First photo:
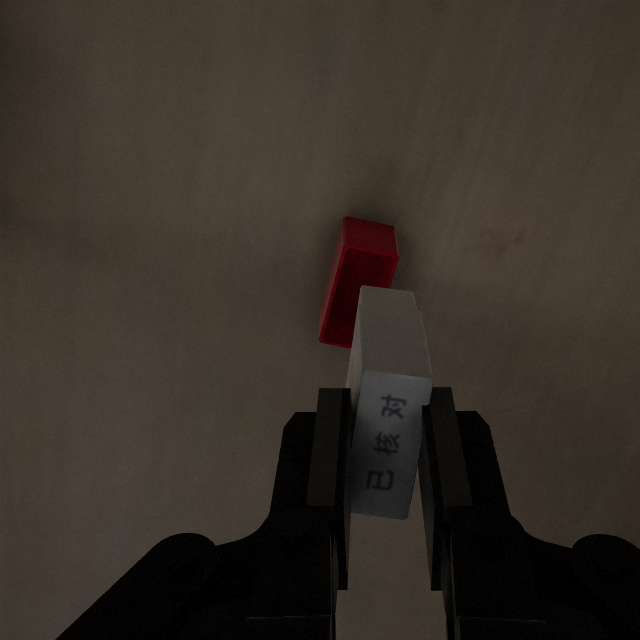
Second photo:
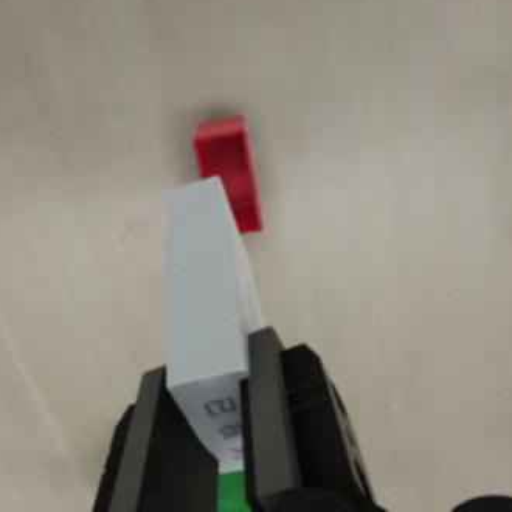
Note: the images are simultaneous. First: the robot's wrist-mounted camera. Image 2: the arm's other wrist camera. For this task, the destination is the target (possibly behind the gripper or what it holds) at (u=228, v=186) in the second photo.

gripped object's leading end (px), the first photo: x=378, y=346
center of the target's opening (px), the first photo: x=357, y=300
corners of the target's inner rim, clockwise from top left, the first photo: x=346, y=246, x=396, y=257, x=367, y=350, x=321, y=341
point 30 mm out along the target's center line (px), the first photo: x=359, y=353
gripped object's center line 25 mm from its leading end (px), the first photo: x=380, y=379
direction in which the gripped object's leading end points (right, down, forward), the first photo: [0.05, -0.31, 0.95]
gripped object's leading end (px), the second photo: x=211, y=230
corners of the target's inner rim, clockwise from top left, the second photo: x=195, y=141, x=242, y=132, x=260, y=229, x=216, y=236
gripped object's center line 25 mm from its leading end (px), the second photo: x=217, y=290
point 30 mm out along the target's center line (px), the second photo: x=226, y=224
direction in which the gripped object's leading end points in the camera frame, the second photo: [-0.02, -0.61, 0.79]
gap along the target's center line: 28 mm
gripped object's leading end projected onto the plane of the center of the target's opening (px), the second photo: x=215, y=195
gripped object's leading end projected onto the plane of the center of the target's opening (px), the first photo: x=374, y=297
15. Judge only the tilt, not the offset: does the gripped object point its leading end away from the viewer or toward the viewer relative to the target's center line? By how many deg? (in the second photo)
11.3° toward
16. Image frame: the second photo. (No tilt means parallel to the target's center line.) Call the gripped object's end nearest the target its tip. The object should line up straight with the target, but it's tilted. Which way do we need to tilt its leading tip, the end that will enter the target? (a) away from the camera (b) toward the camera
a
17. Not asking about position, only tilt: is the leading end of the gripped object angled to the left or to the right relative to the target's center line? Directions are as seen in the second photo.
left
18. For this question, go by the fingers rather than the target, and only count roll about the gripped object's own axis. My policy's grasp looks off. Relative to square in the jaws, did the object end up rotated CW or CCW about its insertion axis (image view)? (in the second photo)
CW
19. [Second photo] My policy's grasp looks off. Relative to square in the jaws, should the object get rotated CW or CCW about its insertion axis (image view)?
CCW
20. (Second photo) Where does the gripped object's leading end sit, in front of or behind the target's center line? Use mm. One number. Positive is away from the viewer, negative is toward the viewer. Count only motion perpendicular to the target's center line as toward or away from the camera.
4
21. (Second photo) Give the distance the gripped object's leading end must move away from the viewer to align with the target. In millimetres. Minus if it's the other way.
-4
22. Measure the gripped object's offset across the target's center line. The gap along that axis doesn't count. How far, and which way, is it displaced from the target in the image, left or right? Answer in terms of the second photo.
4 mm left
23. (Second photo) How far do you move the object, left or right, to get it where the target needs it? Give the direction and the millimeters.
4 mm right
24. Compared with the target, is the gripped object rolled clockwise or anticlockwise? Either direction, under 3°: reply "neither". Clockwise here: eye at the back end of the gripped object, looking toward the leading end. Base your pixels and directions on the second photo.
anticlockwise
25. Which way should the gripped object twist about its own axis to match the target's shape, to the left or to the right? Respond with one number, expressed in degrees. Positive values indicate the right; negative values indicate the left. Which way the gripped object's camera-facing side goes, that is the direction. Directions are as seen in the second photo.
5.7
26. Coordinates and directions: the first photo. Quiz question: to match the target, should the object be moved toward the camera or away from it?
Away from it
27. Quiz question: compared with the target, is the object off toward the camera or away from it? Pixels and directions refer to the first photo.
Toward it
